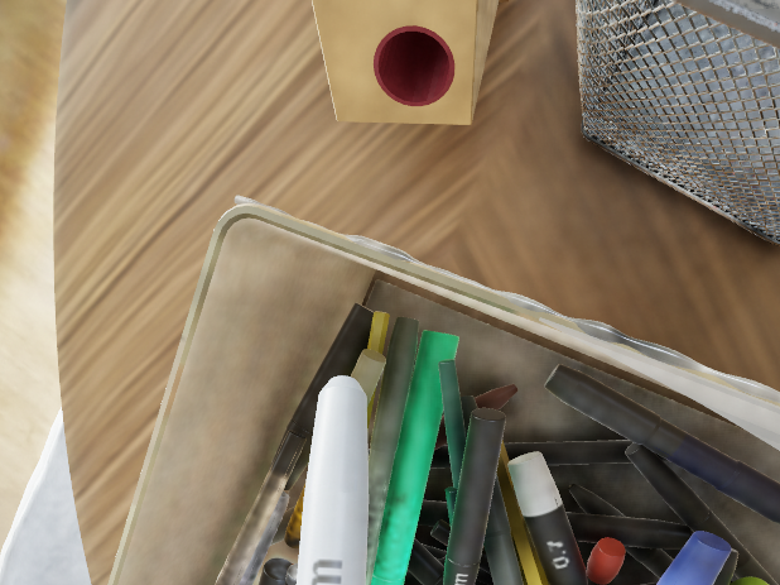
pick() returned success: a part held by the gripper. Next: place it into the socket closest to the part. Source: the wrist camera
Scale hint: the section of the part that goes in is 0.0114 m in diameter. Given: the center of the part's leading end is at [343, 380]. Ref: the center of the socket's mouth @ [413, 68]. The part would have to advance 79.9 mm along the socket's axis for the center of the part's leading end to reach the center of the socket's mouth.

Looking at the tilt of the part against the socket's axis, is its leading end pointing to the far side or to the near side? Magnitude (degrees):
1° to the far side
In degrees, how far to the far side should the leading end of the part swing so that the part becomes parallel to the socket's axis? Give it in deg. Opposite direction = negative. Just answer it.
-1
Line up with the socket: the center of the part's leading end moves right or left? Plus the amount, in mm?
1.8 mm left
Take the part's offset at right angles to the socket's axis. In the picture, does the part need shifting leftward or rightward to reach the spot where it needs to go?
It needs shifting leftward.
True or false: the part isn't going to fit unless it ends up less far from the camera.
False
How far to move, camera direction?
7.1 mm away from the camera.
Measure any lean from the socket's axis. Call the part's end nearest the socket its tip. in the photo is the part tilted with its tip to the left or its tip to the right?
left
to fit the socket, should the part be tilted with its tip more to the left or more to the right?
right
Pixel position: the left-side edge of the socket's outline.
[378, 58]
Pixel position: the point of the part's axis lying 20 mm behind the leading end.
[337, 488]
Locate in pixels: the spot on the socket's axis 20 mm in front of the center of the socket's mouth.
[395, 141]
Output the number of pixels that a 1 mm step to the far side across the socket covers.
4.3
